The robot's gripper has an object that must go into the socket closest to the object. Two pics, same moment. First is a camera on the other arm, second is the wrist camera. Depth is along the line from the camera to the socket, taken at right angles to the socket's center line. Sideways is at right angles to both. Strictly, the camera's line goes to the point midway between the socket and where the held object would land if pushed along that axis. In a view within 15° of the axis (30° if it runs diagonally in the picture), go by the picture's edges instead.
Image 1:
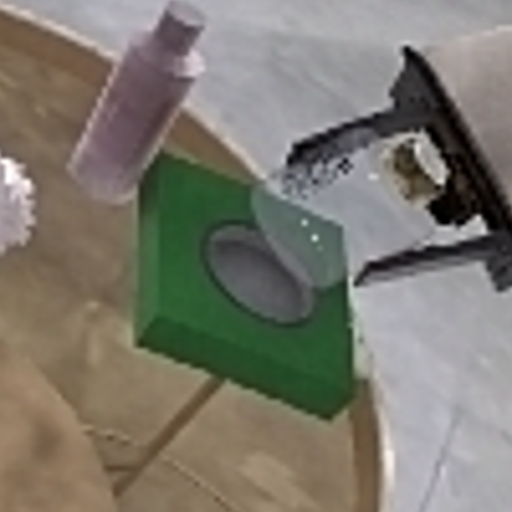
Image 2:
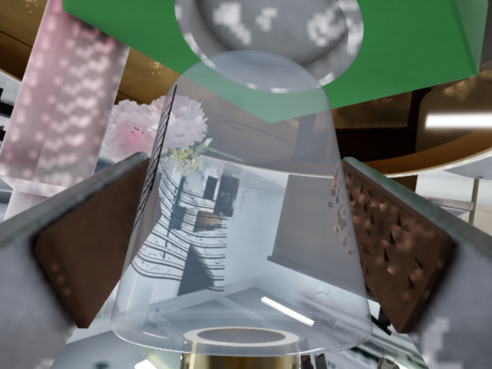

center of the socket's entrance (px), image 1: [262, 272]
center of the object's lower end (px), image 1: [289, 237]
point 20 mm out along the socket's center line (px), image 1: [277, 252]
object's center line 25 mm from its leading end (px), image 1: [324, 218]
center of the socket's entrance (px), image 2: [264, 45]
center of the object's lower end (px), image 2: [247, 122]
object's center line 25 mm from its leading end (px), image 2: [245, 174]
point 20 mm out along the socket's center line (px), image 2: [254, 88]
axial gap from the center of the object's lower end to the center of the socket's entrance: 35.4 mm
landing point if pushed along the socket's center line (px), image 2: [264, 46]
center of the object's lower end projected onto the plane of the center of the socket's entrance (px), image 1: [261, 272]
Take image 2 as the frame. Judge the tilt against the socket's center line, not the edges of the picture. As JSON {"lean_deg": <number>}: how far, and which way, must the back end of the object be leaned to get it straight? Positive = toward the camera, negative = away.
{"lean_deg": -22.0}
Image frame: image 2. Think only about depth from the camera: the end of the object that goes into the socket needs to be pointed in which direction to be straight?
Toward the camera
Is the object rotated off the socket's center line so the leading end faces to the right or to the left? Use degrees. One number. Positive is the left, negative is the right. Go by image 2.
8.9
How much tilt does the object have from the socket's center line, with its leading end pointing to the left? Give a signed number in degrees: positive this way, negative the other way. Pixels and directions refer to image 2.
8.9
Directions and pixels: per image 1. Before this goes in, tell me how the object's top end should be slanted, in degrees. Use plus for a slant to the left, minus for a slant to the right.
+18.8°
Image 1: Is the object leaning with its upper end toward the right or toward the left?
Its upper end is leaning toward the right.
